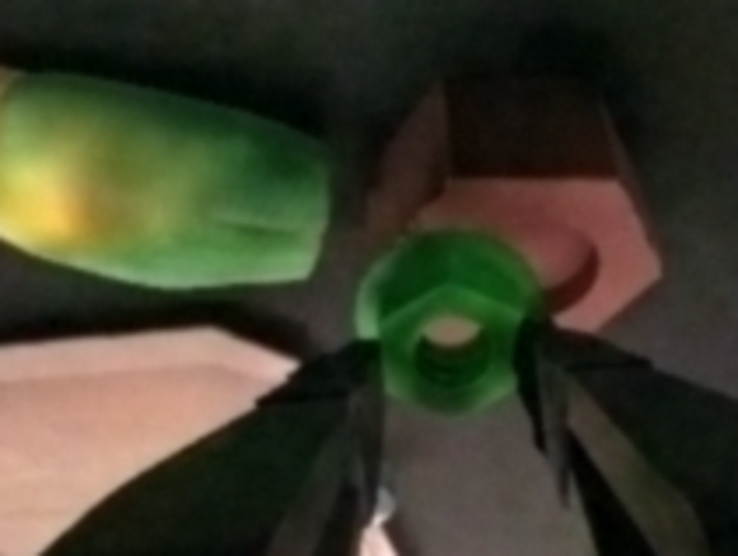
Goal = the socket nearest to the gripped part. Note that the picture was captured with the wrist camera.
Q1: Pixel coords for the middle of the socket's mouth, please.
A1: (519, 274)

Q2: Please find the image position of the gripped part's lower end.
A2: (450, 313)

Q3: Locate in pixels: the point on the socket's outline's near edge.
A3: (515, 217)

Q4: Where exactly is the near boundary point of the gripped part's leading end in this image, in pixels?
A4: (437, 227)

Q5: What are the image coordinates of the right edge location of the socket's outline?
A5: (600, 265)

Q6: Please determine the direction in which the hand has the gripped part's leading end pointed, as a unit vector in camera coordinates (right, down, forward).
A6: [-0.07, -0.44, 0.90]

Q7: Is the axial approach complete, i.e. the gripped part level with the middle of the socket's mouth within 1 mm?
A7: no

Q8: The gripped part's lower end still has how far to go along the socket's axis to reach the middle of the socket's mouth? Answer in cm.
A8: 2.37 cm

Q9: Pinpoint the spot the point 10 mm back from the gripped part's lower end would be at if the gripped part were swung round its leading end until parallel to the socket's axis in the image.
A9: (453, 359)

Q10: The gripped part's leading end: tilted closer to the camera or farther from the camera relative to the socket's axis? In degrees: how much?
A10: farther, 22 degrees

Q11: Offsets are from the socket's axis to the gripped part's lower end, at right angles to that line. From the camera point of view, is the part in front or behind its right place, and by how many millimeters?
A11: In front, 19.4 mm

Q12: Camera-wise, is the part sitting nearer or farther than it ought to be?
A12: nearer

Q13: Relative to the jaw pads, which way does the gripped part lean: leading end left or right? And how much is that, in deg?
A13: 0 degrees

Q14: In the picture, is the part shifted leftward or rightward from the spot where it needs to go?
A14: It's shifted leftward.

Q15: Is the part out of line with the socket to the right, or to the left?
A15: left
